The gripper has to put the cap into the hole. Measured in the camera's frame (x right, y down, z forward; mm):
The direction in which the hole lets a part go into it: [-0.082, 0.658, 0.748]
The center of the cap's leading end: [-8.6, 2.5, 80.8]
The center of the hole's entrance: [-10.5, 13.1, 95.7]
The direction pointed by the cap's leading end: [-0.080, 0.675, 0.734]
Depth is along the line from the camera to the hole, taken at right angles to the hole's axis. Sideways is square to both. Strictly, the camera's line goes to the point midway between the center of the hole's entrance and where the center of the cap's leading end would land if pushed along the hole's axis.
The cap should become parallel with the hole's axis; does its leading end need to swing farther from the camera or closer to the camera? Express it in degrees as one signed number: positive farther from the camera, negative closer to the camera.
1
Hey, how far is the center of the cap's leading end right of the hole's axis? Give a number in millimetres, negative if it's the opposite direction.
0.3
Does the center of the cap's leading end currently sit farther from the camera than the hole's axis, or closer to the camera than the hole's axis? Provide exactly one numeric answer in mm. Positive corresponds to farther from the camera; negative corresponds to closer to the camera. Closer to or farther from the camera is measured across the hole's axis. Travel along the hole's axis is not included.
-1.9
